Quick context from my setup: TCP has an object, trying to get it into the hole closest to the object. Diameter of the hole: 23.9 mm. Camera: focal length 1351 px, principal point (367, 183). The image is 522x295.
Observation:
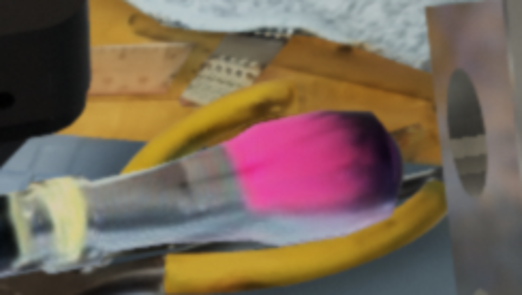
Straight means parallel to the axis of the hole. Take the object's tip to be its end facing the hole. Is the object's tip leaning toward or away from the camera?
It's leaning away from the camera.
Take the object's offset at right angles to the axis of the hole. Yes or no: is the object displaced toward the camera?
No
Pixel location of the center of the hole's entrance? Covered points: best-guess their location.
(466, 134)
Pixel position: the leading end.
(397, 160)
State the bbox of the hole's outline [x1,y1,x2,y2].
[446, 68, 487, 198]
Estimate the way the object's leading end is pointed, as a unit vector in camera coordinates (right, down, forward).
[0.95, -0.18, 0.25]
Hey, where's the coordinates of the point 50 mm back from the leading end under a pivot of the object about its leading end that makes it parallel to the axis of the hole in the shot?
(122, 200)
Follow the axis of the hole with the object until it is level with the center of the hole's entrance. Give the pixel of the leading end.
(463, 151)
